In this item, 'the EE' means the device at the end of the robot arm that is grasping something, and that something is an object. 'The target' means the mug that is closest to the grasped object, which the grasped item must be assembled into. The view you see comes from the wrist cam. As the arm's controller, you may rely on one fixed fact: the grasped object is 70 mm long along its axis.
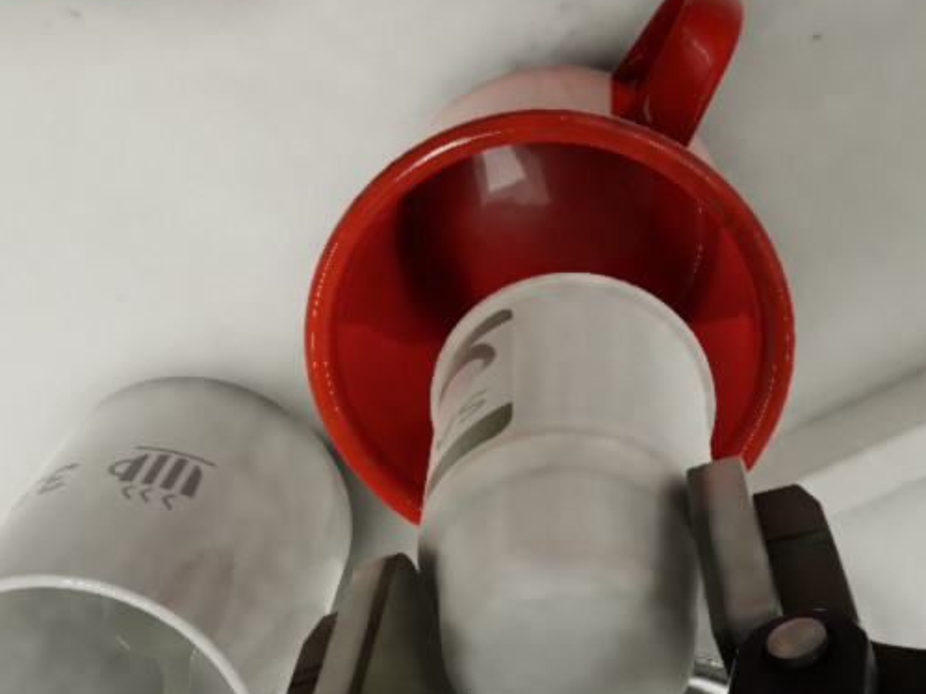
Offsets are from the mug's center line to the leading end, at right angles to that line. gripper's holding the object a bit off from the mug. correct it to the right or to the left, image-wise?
to the left
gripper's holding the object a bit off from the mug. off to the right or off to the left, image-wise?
to the right
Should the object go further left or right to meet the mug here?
left
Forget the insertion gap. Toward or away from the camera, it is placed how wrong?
Too much toward the camera
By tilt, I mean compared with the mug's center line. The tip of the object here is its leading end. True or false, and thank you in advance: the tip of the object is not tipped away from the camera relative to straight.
True
